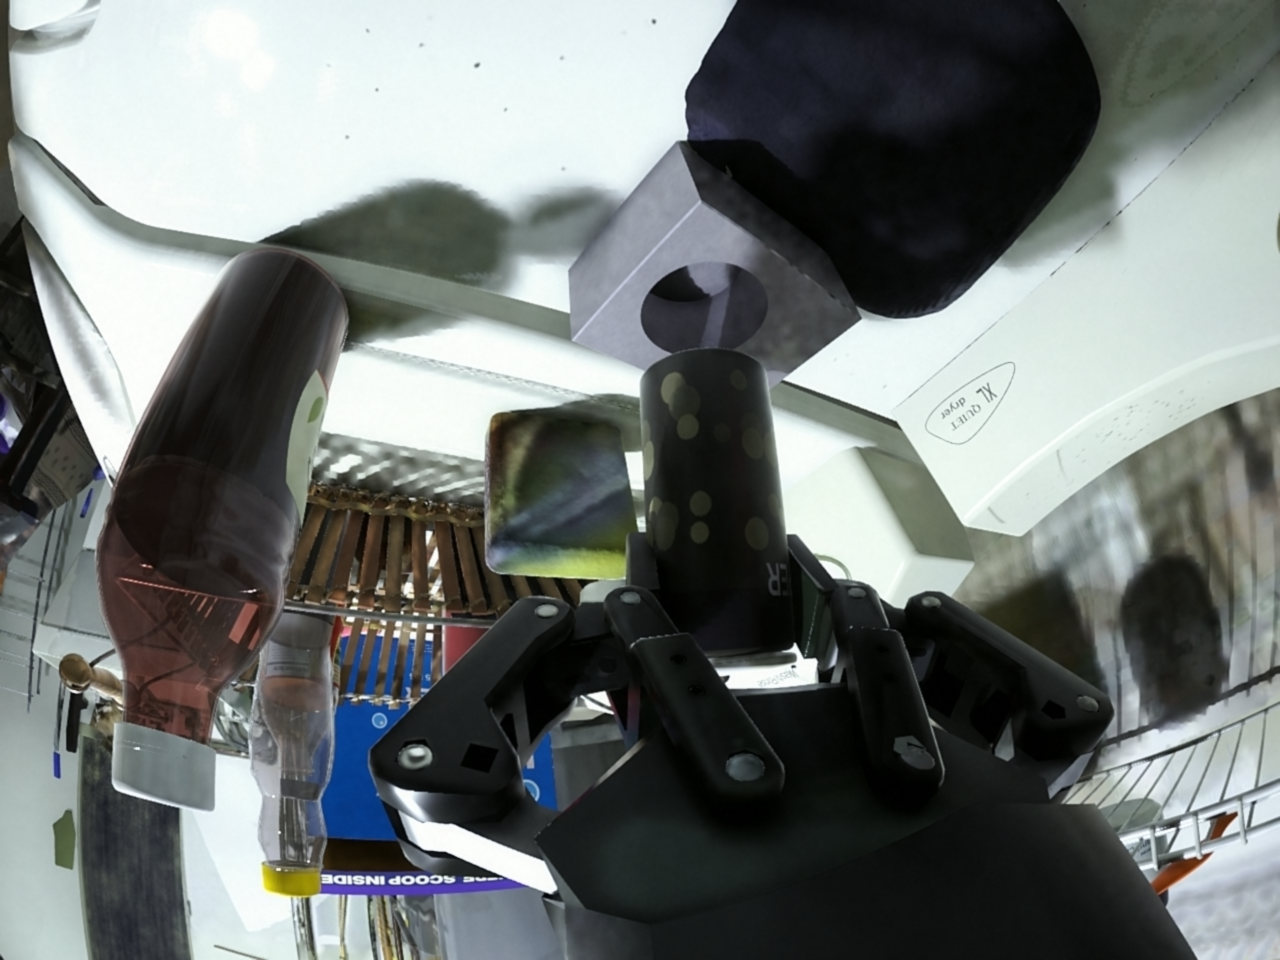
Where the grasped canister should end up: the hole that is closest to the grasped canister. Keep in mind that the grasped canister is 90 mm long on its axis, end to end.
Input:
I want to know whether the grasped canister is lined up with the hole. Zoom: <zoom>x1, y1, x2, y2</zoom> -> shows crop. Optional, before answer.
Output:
<zoom>390, 270, 1000, 880</zoom>
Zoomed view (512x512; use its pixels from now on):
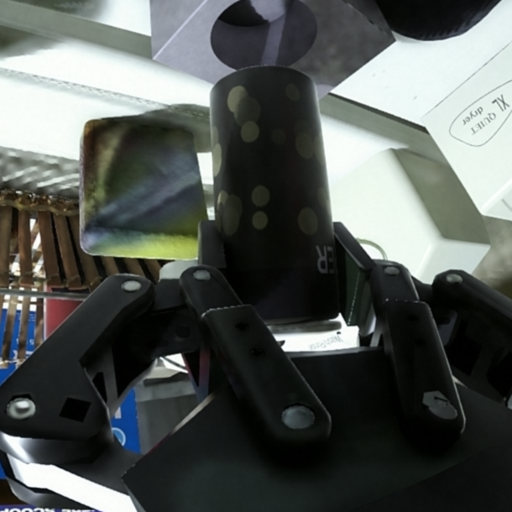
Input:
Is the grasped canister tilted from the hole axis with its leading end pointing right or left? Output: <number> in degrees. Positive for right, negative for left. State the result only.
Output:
6
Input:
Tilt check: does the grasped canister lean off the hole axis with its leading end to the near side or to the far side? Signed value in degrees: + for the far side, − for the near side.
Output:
-14
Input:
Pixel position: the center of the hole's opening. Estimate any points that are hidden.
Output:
[264, 36]
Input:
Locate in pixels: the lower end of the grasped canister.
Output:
[262, 88]
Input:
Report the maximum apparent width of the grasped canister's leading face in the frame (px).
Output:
104 px
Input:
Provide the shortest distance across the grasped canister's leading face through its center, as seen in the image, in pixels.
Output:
46 px
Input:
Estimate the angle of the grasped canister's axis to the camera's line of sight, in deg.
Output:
64°
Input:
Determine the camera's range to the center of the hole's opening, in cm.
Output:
20.0 cm
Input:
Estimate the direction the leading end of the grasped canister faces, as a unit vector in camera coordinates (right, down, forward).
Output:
[-0.06, -0.96, 0.28]
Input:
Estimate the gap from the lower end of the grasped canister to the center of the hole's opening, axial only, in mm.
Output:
27.7 mm
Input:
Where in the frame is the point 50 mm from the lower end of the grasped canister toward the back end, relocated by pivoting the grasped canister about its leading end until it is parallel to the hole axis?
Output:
[288, 205]
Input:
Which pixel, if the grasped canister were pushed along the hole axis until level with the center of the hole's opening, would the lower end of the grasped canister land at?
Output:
[249, 39]
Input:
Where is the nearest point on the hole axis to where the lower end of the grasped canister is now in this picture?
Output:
[278, 85]
